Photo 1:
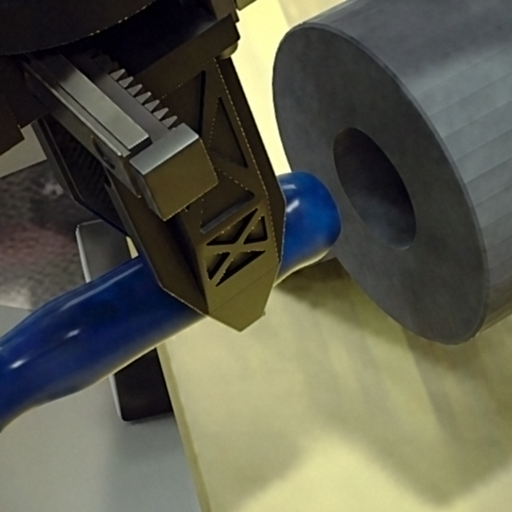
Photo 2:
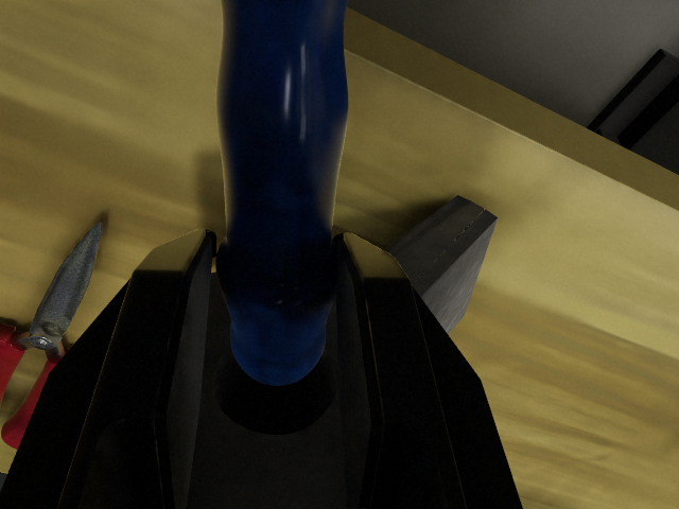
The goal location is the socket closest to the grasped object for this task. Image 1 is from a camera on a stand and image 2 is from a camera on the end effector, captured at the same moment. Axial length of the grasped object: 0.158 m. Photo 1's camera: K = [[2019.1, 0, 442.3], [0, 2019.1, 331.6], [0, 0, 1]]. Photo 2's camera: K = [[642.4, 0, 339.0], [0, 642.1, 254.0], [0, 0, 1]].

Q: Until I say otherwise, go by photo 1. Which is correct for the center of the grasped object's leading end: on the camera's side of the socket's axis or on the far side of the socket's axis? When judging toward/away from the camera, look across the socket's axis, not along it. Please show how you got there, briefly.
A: Photo 1: leading end at [322, 203], socket at [374, 189]
Photo 2: leading end at [277, 357], socket at [275, 378]
Let g be the gap along the axis, d the offset away from photo 1's camera, and s the offset downward in photo 1
s ≈ -2.5 mm
In photo 1 it looks 10.5 mm out along the axis: 0.91 g + 0.42 d = 10.5
In photo 2 it looks 0.3 mm across the axis (right is positive): 0.69 d - 0.72 s = 0.3
Solving: g = 12.5 mm, d = -2.2 mm
So: camera's side
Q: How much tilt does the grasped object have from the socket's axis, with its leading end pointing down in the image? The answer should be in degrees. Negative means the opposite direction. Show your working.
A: Leading end at [322, 203]
50 mm back along its center line: [110, 321]
If it were straight, that would be at [109, 320]
The difference has a component of 1.8 px down in the image
At about 5.29 px/mm, that's 1.8 / 5.29 = 0.3 mm
Its tail end leans asin(0.3 / 50) = 0° that way
So: 0
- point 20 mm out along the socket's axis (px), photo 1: [294, 233]
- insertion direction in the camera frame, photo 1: [0.78, -0.47, 0.41]
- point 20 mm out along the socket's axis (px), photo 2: [277, 321]
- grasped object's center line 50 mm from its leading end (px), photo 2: [282, 158]
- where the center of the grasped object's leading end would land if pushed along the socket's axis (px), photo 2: [276, 391]
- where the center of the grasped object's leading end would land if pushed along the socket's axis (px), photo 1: [372, 175]
